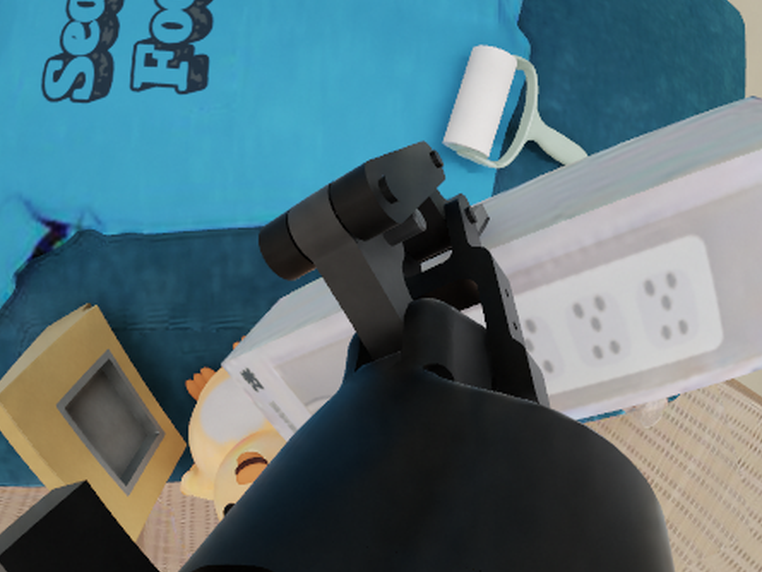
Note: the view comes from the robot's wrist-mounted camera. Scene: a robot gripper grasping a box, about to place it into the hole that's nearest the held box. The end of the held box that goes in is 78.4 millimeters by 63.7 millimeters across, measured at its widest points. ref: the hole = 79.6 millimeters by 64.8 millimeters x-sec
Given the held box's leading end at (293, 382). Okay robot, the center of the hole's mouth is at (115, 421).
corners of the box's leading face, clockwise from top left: (279, 298), (351, 394), (309, 469), (219, 364)
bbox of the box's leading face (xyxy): [219, 298, 351, 469]
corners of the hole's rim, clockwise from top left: (109, 358), (159, 432), (126, 487), (64, 408)
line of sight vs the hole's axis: 41.5°
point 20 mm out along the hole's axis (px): (132, 418)
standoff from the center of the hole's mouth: 169.3 mm
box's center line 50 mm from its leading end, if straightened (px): (375, 362)
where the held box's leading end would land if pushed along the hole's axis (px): (103, 425)
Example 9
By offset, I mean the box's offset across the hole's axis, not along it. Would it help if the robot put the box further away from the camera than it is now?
Yes
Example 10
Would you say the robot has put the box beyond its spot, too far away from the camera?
No
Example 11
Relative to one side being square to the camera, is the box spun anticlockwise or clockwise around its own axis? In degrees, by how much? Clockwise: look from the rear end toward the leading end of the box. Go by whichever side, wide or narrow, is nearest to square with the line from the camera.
anticlockwise, 28.2°
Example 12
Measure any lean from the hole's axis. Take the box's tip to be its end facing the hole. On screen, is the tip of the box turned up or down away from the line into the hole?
down
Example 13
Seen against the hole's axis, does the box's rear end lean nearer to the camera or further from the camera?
nearer
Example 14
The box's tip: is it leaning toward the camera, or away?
away
